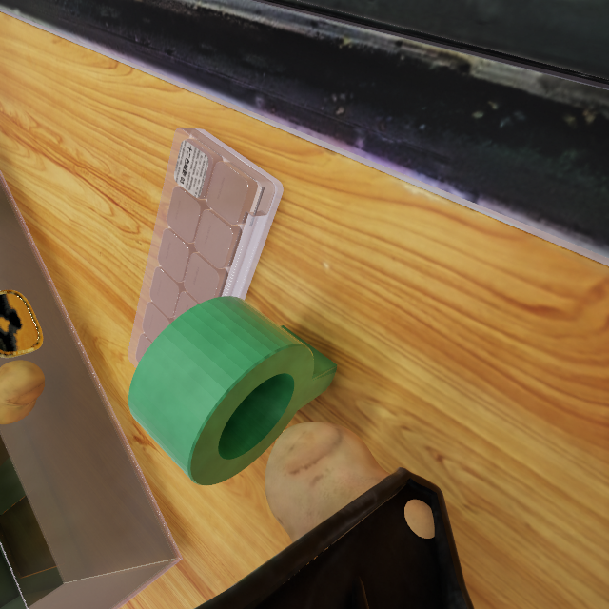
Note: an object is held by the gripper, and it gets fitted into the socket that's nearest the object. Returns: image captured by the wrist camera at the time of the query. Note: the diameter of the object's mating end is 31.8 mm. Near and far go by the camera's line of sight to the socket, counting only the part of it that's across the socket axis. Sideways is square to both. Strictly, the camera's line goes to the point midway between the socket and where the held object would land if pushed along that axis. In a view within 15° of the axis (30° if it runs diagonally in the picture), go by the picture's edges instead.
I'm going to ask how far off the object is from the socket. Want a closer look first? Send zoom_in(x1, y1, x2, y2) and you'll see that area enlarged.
zoom_in(180, 320, 410, 550)
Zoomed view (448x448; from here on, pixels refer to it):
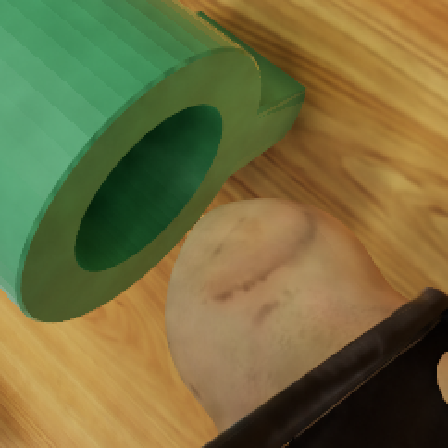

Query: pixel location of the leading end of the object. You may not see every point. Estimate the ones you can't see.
[209, 218]

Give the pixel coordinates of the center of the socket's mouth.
[153, 188]

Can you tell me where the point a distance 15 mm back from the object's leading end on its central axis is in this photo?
[262, 293]

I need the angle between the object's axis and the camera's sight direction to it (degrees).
61.8

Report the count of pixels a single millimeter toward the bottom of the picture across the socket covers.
6.4

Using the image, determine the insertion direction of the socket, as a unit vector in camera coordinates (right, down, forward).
[-0.74, -0.51, 0.45]

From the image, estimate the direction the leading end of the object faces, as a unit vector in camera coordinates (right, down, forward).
[-0.54, -0.56, 0.63]

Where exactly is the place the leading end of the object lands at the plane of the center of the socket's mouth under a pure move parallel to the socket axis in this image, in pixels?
[162, 177]

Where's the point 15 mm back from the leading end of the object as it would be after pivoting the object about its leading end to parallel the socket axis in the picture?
[281, 281]

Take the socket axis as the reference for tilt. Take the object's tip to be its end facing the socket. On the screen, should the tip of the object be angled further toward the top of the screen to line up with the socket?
No

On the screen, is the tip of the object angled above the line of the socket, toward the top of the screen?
Yes

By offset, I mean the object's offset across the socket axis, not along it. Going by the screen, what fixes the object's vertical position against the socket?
Bring it lower

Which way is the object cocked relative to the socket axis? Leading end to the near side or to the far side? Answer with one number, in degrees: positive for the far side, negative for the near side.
9.8

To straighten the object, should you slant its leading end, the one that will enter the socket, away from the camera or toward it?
toward
